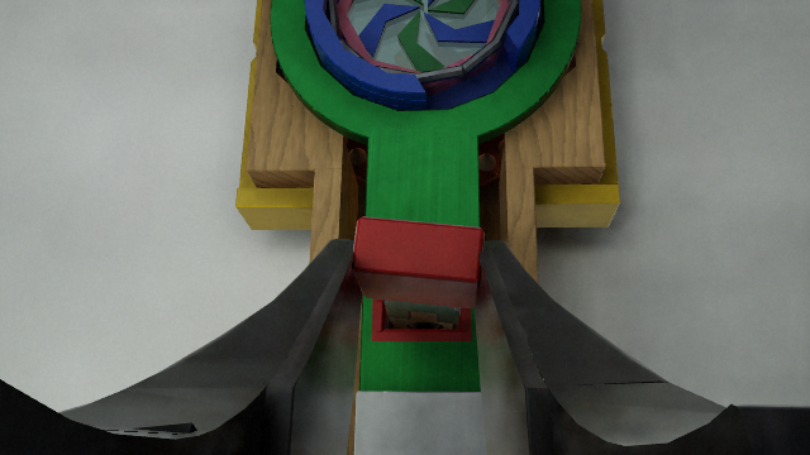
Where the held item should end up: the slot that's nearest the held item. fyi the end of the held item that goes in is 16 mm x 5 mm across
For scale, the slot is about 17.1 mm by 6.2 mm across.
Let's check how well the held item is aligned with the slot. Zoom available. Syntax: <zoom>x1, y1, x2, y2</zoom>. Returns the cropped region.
<zoom>360, 210, 500, 350</zoom>
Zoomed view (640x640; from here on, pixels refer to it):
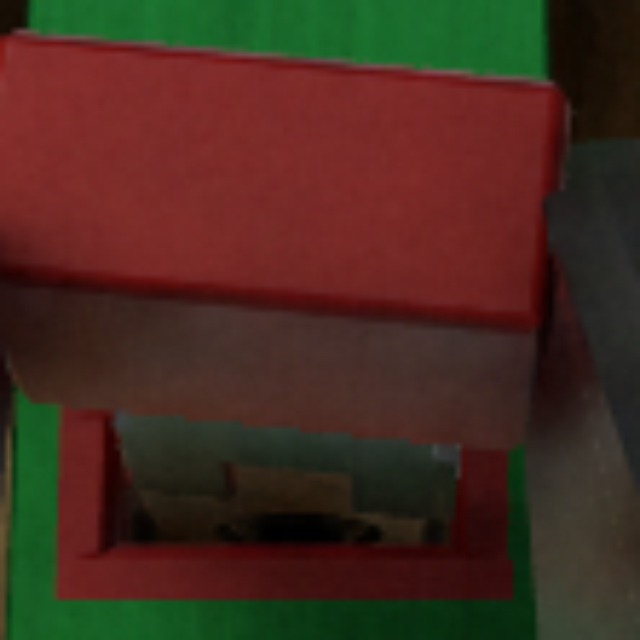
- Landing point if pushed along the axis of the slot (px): (300, 484)
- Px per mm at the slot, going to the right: 19.6
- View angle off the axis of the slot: 15°
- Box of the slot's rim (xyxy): [109, 420, 455, 546]

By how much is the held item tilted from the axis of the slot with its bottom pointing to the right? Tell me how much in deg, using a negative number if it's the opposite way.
-1

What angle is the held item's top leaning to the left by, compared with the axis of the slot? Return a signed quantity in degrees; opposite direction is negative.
-1
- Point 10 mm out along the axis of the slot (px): (273, 431)
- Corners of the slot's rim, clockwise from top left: (112, 422), (454, 420), (455, 546), (109, 546)
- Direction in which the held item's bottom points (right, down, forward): [0.05, 0.31, 0.95]

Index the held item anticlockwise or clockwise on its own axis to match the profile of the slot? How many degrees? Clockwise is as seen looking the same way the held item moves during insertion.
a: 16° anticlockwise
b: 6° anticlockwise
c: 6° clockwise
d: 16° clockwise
b
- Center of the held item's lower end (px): (298, 473)

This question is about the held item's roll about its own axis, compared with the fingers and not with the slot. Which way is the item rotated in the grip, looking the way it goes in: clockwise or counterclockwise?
clockwise

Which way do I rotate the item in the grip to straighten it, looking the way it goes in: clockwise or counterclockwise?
counterclockwise

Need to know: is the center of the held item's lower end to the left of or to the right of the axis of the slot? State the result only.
Right

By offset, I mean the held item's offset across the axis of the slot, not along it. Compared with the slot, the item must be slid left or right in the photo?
Left

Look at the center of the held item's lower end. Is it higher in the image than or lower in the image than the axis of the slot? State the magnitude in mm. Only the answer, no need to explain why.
Lower, 0.1 mm

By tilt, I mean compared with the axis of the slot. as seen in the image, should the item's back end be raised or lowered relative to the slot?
it should be raised.
